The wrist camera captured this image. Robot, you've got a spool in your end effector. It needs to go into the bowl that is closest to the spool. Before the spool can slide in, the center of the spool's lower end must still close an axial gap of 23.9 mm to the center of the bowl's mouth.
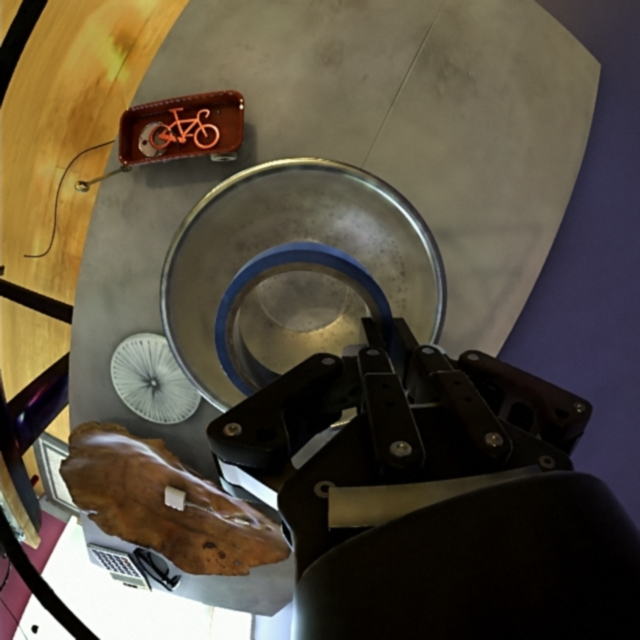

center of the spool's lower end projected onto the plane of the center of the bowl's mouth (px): [302, 311]
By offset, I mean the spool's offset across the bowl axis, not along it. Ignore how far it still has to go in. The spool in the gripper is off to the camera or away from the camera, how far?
To the camera, 1.7 mm.
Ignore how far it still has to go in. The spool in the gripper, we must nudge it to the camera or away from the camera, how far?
Away from the camera, 1.7 mm.
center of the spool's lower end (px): [303, 323]
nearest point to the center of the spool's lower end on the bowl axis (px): [306, 326]
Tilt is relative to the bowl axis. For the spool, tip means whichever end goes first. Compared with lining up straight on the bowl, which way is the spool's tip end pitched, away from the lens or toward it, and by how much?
Toward the lens, 3°
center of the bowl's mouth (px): [305, 313]
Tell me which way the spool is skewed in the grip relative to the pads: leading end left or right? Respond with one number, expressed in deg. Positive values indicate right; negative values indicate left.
-3
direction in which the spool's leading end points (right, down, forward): [-0.05, -0.39, 0.92]
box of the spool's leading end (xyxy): [223, 241, 383, 391]
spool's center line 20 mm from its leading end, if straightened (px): [304, 337]
